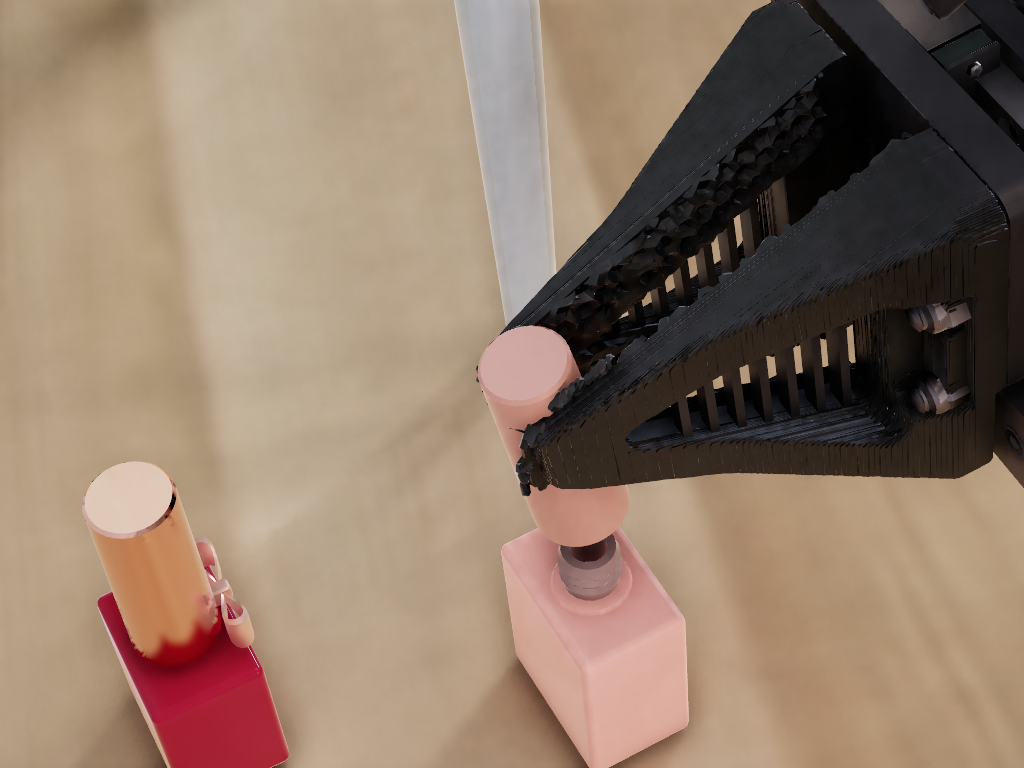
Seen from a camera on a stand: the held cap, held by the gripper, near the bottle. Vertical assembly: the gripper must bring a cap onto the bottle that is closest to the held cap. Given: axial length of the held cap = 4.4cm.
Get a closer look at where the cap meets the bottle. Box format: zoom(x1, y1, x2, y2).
zoom(450, 360, 700, 610)
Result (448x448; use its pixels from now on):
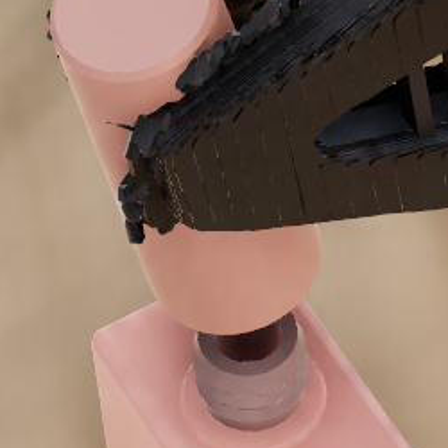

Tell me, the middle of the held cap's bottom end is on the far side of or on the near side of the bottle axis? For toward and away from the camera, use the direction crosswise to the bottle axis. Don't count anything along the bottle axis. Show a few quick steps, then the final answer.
Bottom at [234, 257], bottle at [247, 333]
Gap along the axis ≈ 10.4 mm
Pushed straight on, it lands at [240, 318]
Its miss has a component of 16.0 px to the far side
Scale that way ≈ 8.32 px/mm
Offset = 16.0 / 8.32 = 1.9 mm
Answer: far side

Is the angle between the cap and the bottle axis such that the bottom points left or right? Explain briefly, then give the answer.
Bottom at [234, 257]
30 mm back along its center line: [166, 90]
If it were straight, that would be at [216, 65]
The difference has a component of 51.7 px left
At about 10.97 px/mm, that's 51.7 / 10.97 = 4.7 mm
Its tail end leans asin(4.7 / 30) = 9° that way, so its bottom points right
Answer: right

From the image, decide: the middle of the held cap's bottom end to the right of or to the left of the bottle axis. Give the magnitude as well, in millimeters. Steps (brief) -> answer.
Bottom at [234, 257], bottle at [247, 333]
Gap along the axis ≈ 10.4 mm
Pushed straight on, it lands at [240, 318]
Its miss has a component of 6.0 px left
Scale that way ≈ 10.11 px/mm
Offset = 6.0 / 10.11 = 0.6 mm
Answer: left, 0.6 mm

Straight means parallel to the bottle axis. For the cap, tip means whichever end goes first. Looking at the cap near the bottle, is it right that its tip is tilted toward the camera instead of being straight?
No

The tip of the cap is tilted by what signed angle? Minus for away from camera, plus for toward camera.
-4°
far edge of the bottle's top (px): [243, 291]
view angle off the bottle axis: 35 degrees
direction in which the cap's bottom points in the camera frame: [0.23, 0.55, 0.80]
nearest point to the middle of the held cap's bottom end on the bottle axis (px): [241, 272]
